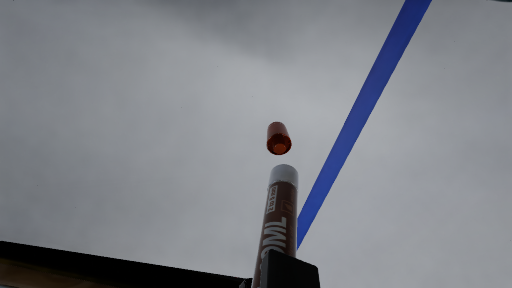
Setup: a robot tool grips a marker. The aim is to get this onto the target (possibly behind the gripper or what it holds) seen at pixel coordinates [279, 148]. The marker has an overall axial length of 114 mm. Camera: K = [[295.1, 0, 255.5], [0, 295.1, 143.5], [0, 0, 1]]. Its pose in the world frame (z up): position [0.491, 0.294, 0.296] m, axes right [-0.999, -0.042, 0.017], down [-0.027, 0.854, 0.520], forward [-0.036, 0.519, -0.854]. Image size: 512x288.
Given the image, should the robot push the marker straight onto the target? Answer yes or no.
No. Tilt the marker's back end 8 degrees right and 4 degrees to the far side, pivoting on its leading end. Then guide it straight on.
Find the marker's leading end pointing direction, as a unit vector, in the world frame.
[-0.16, 0.03, -0.99]
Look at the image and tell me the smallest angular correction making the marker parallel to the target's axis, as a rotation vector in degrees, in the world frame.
[-2, -9, 0]
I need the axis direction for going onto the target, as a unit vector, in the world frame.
[0.00, 0.00, -1.00]
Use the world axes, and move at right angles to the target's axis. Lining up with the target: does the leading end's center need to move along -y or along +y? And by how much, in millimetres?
0 mm
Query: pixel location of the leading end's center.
[284, 175]
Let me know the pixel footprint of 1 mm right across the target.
1.4
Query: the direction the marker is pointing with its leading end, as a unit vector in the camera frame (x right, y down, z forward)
[0.14, -0.49, 0.86]
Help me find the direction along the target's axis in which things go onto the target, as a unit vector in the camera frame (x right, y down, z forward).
[-0.02, -0.52, 0.85]
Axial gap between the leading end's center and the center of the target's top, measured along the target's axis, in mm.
31 mm
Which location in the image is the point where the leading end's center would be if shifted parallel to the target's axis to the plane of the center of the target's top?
[279, 148]
